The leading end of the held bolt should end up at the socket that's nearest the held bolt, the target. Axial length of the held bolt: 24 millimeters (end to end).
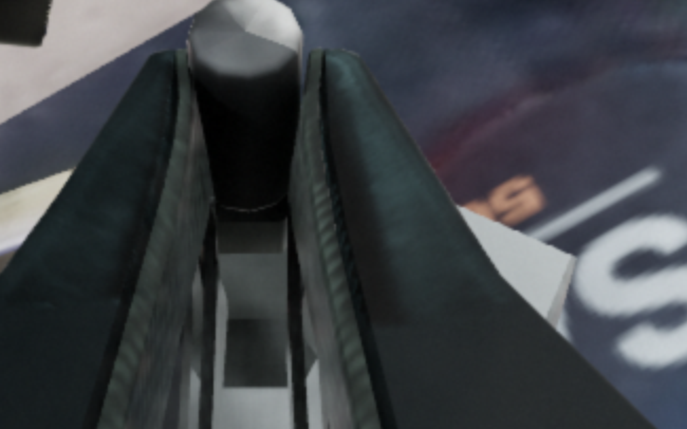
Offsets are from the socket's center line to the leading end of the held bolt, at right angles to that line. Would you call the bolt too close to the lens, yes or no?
No
